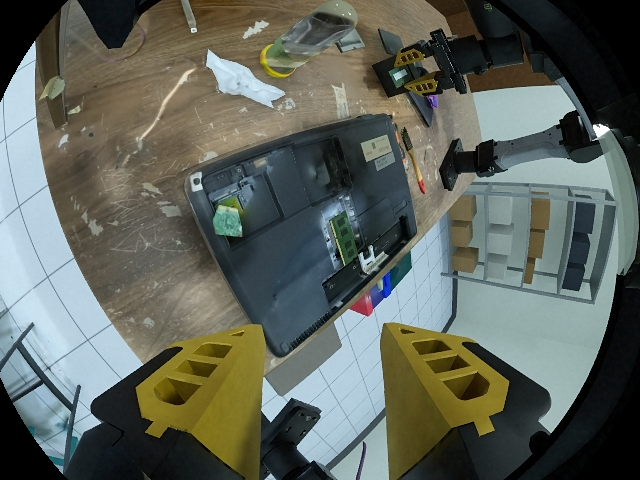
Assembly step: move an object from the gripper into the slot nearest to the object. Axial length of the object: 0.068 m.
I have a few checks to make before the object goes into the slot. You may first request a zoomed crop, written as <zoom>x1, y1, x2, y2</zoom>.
<zoom>350, 30, 450, 130</zoom>
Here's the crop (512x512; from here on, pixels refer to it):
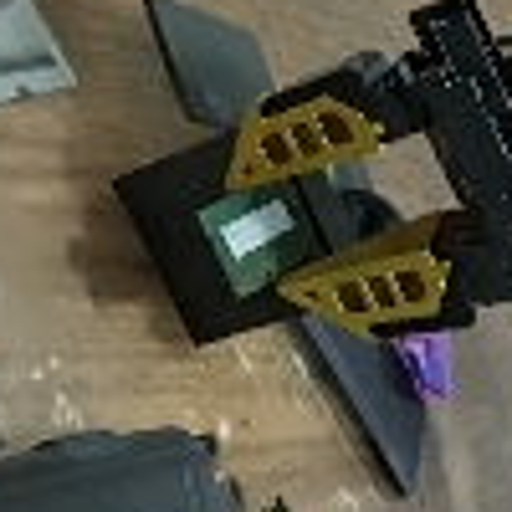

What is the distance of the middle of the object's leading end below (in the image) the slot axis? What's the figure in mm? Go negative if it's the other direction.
-1
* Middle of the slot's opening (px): [296, 212]
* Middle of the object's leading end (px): [299, 213]
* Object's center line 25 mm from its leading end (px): [271, 227]
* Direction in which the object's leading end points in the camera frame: [0.62, -0.69, 0.37]
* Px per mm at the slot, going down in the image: 2.6

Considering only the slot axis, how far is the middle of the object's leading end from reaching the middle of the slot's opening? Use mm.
Can't tell exactly at this size: roughly 0 to 10 mm. A closer look would help.
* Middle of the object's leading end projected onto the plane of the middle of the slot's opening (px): [301, 212]
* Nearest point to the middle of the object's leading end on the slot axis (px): [294, 213]
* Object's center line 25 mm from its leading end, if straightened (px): [273, 225]
